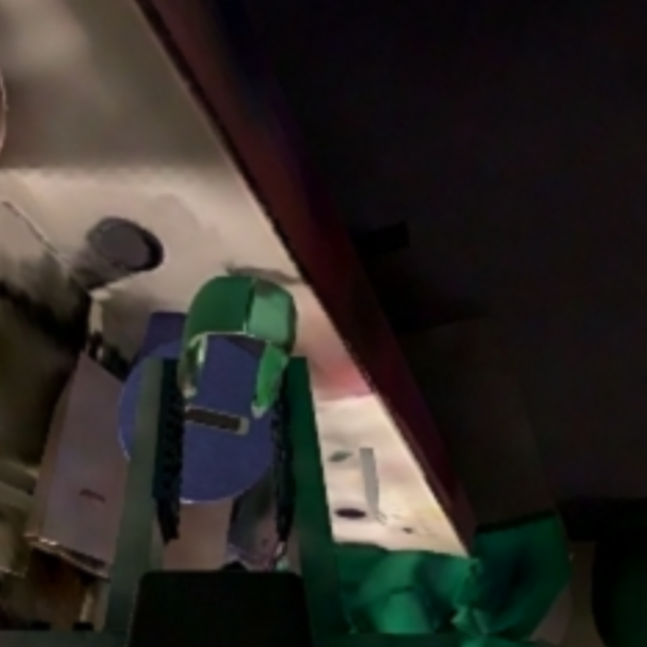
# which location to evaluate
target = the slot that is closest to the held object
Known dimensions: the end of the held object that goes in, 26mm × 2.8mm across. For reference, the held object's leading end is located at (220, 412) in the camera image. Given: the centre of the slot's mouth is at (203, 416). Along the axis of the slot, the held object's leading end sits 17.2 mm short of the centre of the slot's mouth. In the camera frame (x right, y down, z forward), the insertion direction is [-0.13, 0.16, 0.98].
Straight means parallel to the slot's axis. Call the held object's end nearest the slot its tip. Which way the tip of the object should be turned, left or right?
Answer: It should be turned to the left.
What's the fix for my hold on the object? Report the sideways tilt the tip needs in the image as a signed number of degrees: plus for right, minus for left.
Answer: -6°
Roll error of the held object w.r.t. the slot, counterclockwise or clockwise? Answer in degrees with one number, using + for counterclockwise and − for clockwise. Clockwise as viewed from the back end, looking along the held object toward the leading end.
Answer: 3
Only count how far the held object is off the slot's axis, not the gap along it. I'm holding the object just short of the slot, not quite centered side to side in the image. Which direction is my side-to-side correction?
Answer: Leftward.
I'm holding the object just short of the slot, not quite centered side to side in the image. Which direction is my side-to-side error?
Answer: Rightward.
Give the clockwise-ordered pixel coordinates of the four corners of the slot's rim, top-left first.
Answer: (167, 401), (241, 418), (238, 432), (164, 415)
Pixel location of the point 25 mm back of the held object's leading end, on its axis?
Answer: (223, 401)
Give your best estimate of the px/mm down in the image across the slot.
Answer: 2.6
